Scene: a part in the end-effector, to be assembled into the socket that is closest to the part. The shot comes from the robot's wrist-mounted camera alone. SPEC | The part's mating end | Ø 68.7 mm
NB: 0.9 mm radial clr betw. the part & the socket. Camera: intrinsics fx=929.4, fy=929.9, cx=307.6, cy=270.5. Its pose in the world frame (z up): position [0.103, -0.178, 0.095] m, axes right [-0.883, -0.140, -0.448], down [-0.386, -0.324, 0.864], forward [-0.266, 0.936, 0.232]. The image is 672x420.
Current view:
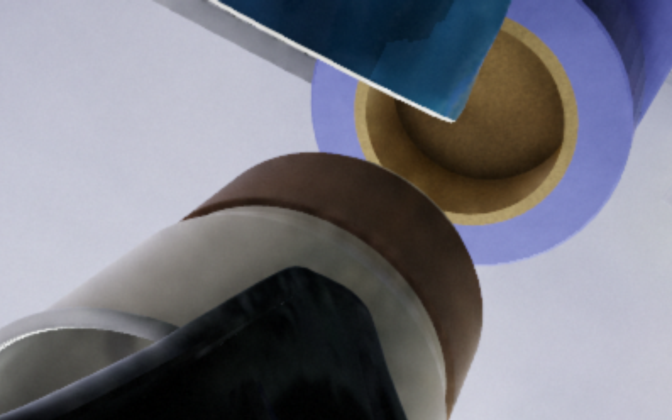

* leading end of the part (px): [342, 283]
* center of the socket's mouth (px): [461, 122]
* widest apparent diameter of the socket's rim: 202 px
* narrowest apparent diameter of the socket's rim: 188 px
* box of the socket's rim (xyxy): [365, 21, 564, 214]
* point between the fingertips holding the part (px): [248, 300]
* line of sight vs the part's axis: 35 deg
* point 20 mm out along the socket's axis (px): [446, 142]
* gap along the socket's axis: 132.5 mm
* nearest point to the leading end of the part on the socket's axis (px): [322, 313]
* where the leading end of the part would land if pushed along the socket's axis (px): [476, 98]
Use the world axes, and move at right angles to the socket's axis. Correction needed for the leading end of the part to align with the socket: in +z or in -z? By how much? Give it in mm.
+z, 9.5 mm
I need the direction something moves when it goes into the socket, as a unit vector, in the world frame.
[-0.37, 0.85, -0.39]
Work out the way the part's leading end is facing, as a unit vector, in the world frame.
[-0.38, 0.85, -0.36]
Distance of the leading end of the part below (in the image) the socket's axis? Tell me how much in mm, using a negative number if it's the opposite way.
-9.3
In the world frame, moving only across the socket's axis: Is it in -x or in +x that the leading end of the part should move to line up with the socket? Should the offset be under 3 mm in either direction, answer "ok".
ok
